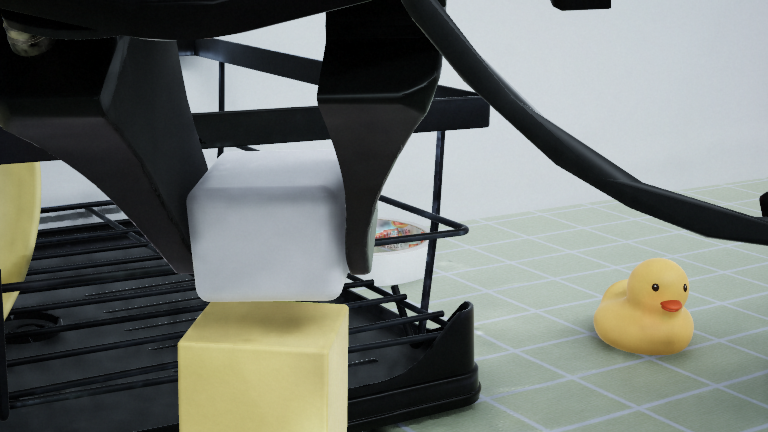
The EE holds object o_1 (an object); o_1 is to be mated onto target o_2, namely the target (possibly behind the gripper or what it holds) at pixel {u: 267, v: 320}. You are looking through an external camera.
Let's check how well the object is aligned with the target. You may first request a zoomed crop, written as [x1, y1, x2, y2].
[130, 100, 450, 420]
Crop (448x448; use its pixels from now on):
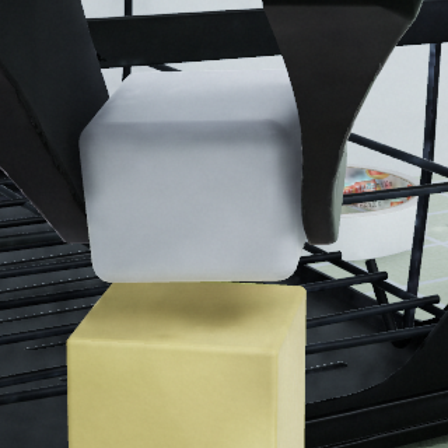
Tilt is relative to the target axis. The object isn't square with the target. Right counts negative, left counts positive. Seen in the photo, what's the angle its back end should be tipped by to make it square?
-5°
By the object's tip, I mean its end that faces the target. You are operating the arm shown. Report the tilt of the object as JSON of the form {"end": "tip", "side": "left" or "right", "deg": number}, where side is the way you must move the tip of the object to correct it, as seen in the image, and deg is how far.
{"end": "tip", "side": "left", "deg": 5}
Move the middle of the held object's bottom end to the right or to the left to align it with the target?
left
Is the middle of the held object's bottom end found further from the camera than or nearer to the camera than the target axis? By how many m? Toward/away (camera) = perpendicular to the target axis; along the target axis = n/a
further, 0.0051 m
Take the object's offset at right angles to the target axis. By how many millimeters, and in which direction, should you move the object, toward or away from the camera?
5.1 mm toward the camera
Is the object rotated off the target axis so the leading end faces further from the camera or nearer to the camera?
further
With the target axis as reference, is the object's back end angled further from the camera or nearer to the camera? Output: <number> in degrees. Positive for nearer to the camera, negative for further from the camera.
+5
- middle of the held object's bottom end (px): (212, 247)
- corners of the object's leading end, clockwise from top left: (140, 213), (319, 210), (293, 286), (94, 287)
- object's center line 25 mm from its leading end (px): (199, 105)
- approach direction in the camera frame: [-0.02, 0.97, 0.24]
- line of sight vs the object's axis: 69°
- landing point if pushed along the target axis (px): (212, 299)
